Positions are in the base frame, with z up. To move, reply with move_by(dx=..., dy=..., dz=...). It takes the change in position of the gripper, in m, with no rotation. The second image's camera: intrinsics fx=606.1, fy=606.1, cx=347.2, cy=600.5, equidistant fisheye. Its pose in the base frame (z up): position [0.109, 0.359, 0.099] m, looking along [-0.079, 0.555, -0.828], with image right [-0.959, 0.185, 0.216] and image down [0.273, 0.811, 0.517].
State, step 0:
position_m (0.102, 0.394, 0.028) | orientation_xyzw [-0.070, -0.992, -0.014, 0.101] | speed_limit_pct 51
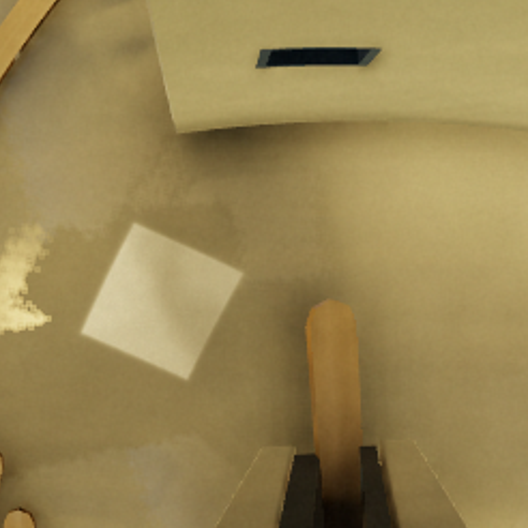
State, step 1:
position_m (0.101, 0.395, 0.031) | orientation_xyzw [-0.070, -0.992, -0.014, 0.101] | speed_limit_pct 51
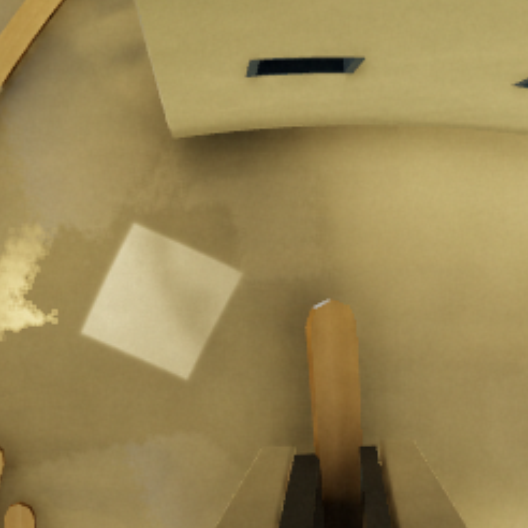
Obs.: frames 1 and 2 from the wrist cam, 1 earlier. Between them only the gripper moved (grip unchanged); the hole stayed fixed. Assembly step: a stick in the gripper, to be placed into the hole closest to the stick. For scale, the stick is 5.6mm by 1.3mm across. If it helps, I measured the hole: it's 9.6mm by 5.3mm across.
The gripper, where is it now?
(0.101, 0.395, 0.031)
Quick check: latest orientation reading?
[-0.070, -0.992, -0.014, 0.101]
